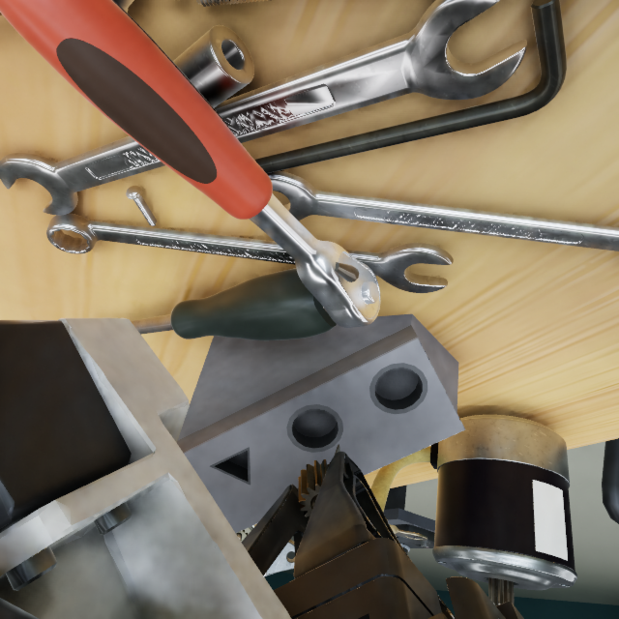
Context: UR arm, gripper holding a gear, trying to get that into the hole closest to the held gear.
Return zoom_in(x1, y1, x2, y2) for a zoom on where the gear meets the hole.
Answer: zoom_in(220, 390, 390, 560)
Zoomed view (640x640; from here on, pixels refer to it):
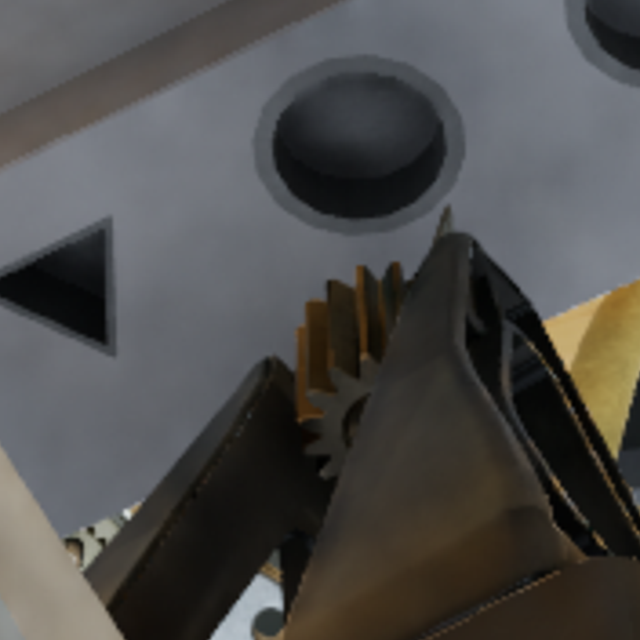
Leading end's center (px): [386, 333]
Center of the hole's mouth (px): [359, 147]
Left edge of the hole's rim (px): [271, 151]
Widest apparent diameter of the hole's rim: 175 px
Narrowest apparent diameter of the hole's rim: 146 px
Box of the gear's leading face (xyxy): [296, 260, 476, 403]
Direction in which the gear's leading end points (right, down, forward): [-0.03, -0.38, 0.93]
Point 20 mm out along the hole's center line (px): [364, 258]
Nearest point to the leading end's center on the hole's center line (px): [367, 312]
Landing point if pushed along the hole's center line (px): [376, 166]

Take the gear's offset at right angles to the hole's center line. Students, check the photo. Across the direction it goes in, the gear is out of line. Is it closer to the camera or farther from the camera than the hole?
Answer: Farther

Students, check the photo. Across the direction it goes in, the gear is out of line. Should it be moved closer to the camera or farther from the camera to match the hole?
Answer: Closer
